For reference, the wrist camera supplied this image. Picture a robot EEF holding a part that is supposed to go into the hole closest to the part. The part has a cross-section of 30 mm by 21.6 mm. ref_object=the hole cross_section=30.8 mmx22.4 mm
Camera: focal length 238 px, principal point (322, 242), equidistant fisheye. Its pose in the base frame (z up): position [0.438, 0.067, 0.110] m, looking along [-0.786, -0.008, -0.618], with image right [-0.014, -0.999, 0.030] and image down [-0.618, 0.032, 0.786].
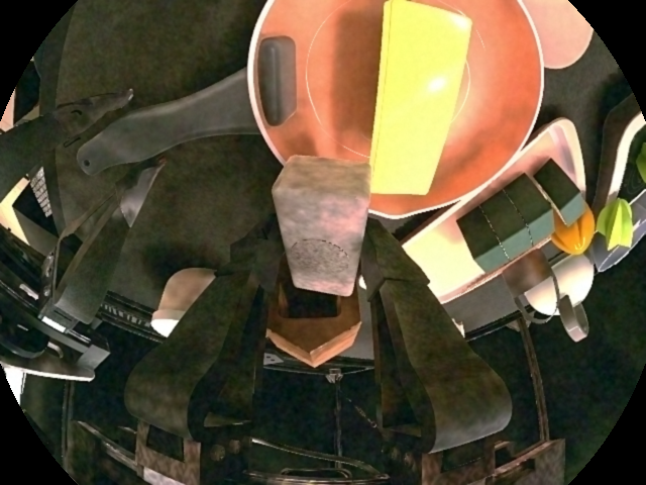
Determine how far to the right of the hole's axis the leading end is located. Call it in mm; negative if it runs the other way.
9.0
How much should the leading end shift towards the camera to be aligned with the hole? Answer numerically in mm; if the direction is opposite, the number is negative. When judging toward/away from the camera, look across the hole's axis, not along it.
11.0
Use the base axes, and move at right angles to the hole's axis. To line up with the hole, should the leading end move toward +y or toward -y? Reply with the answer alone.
+y
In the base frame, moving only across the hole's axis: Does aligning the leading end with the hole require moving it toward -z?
No
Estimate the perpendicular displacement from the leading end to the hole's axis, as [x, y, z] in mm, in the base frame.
[0.0, 8.5, 11.4]
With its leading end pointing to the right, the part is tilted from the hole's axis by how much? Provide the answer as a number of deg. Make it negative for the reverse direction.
0
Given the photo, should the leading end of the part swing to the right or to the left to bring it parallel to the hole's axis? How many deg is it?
0 deg
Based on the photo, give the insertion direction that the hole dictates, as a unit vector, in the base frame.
[-1.00, 0.00, 0.00]
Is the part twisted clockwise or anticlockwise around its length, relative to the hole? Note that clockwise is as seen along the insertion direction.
Clockwise
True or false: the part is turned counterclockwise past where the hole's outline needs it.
False
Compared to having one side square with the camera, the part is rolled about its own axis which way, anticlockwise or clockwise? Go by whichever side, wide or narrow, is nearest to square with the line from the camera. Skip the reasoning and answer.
Clockwise
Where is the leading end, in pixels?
(325, 275)
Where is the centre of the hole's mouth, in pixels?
(309, 297)
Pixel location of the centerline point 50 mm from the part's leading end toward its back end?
(324, 204)
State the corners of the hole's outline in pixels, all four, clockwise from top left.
(280, 278), (339, 276), (341, 317), (277, 318)
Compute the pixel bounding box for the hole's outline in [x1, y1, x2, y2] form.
[277, 276, 341, 318]
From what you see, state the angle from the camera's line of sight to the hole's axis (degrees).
25 deg
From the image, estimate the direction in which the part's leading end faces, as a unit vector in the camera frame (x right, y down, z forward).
[0.01, 0.61, 0.79]
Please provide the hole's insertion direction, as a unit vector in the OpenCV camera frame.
[0.01, 0.62, 0.79]
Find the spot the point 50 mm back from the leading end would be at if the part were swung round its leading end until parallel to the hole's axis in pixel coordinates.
(325, 203)
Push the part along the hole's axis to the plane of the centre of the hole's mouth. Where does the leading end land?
(325, 276)
